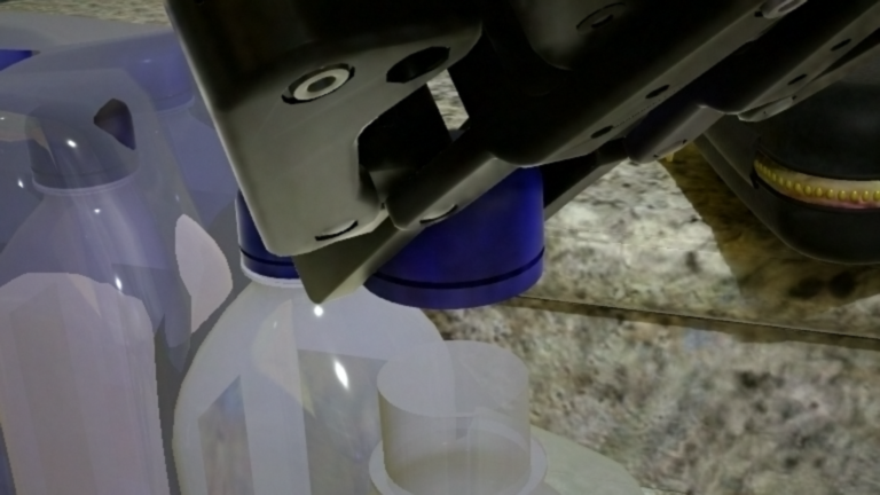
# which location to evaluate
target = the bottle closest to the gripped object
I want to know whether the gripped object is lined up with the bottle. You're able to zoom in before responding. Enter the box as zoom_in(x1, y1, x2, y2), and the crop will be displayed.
zoom_in(270, 190, 560, 480)
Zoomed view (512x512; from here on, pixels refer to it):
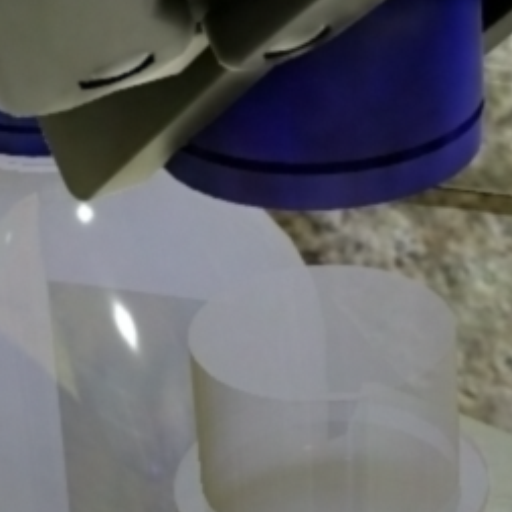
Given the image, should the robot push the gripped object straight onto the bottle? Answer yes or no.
Yes. It's lined up and straight, so guide it straight on.
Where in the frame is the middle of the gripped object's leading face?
[318, 135]
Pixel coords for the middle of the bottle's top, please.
[321, 328]
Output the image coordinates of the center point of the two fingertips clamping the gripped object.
[219, 50]
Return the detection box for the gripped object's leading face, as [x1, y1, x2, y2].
[153, 69, 482, 212]
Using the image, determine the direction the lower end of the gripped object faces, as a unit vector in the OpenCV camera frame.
[0.03, 0.91, 0.42]
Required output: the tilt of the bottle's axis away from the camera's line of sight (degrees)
59.9 deg
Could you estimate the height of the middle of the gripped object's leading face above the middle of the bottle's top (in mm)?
20.6 mm
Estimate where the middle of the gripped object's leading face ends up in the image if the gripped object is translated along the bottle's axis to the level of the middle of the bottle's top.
[325, 328]
